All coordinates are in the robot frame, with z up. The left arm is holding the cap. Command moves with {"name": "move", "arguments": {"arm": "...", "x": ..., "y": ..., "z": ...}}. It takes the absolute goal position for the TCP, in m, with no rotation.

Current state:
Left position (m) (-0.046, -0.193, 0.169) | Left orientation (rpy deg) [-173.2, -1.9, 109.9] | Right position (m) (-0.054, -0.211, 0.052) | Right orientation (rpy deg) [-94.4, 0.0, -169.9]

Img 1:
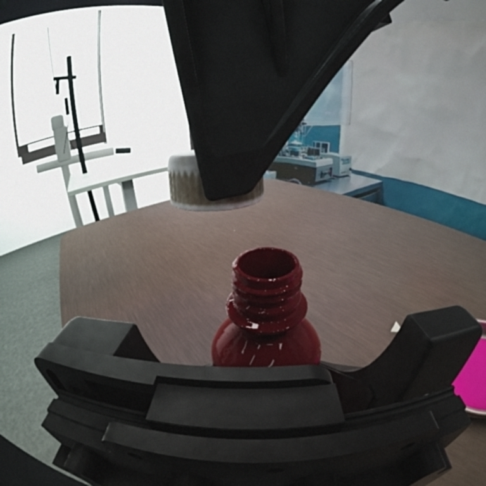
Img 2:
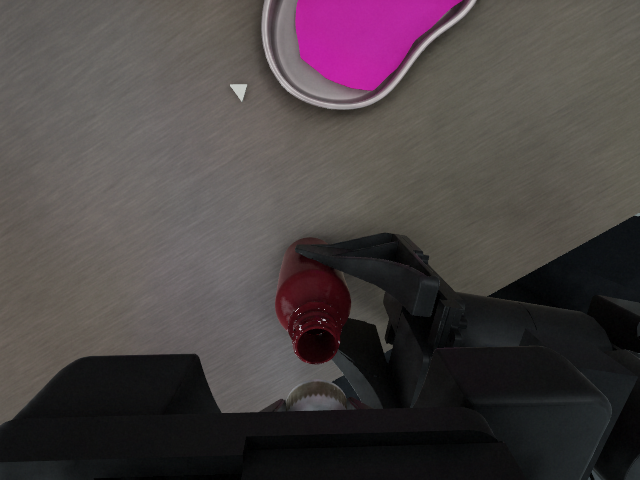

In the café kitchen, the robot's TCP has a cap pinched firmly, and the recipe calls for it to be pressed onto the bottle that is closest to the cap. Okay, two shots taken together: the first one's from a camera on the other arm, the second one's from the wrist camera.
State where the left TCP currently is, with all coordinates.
(-0.046, -0.193, 0.169)
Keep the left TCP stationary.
{"name": "move", "arguments": {"arm": "left", "x": -0.046, "y": -0.193, "z": 0.169}}
